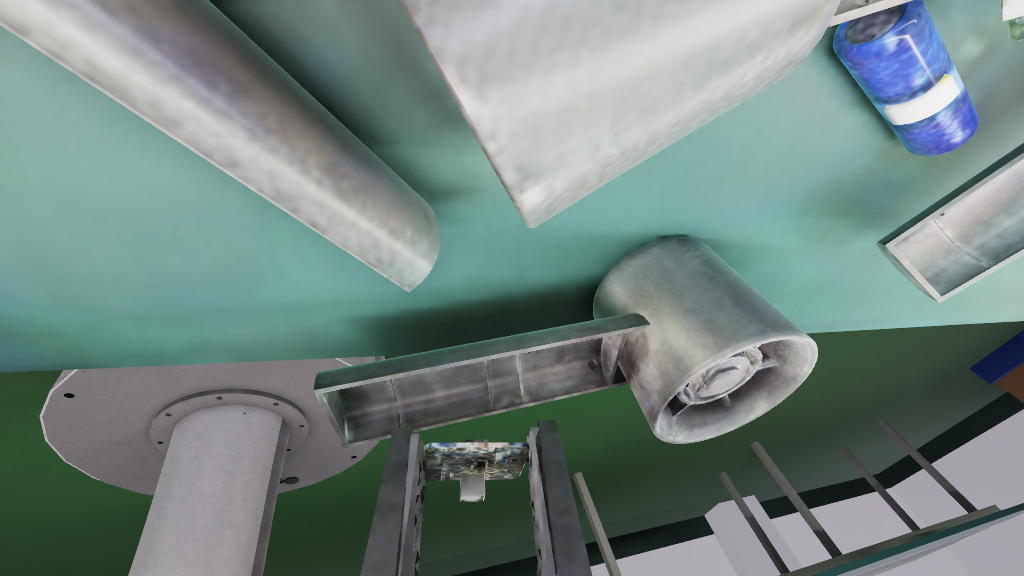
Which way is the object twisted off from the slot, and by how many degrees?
Clockwise, 7°
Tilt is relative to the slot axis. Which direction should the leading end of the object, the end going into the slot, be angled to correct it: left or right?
left
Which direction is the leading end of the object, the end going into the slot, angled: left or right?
right
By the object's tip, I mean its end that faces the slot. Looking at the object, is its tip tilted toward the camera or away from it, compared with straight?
toward
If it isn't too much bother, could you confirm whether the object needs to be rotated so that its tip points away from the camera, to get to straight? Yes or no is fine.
Yes
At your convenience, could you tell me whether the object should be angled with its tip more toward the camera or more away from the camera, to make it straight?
Away
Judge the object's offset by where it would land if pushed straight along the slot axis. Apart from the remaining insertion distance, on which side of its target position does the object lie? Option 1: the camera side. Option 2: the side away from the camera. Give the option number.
1
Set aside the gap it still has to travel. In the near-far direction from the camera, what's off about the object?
It's too near the camera.
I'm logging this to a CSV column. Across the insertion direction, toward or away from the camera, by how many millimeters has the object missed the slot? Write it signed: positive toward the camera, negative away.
4
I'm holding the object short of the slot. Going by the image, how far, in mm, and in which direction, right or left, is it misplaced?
6 mm, left
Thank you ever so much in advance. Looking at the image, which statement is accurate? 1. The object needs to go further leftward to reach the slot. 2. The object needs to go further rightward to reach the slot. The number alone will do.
2
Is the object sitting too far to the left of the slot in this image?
Yes
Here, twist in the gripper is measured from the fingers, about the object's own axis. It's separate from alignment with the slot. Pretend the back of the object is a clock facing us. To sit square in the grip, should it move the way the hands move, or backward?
It should move backward, 7°.
